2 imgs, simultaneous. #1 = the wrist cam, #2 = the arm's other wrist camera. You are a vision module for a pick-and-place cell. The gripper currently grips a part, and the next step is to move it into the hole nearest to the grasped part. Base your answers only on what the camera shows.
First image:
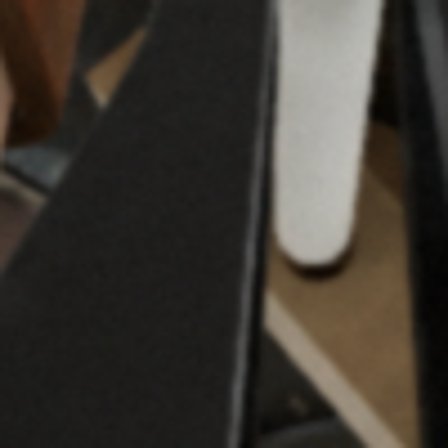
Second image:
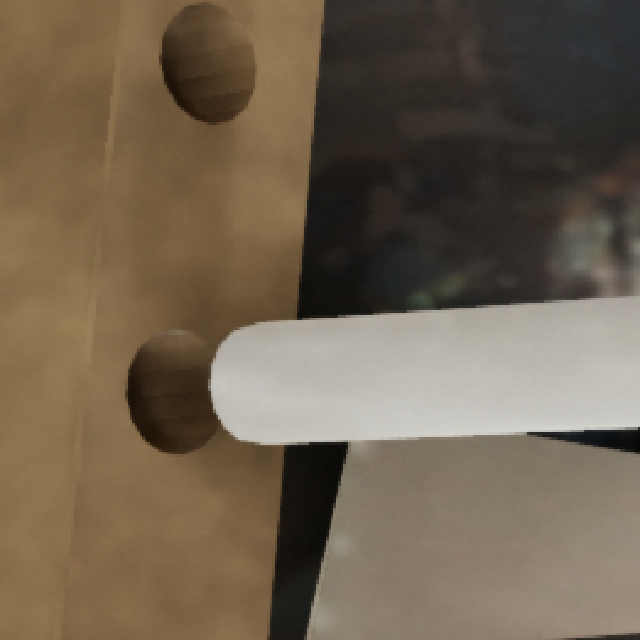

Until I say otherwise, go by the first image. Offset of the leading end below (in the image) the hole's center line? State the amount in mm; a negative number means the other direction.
0.1
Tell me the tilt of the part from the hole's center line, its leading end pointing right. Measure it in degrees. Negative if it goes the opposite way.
-4
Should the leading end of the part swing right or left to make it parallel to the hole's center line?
right
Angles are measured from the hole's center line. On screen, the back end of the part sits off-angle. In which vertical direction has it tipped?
Up
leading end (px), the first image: (312, 229)
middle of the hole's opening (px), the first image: (317, 243)
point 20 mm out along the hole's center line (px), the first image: (310, 211)
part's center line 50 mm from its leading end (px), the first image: (320, 112)
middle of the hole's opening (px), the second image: (177, 391)
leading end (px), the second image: (252, 384)
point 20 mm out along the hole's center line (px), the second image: (341, 376)
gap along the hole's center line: 9.5 mm
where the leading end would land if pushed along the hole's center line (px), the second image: (175, 391)
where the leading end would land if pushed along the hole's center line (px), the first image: (315, 244)
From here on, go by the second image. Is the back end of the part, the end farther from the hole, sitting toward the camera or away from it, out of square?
Away from it
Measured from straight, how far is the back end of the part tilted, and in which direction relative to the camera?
4°, away from the camera
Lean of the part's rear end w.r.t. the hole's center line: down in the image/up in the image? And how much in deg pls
down, 1°
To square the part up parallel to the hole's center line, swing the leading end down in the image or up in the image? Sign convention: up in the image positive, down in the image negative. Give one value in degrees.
-1
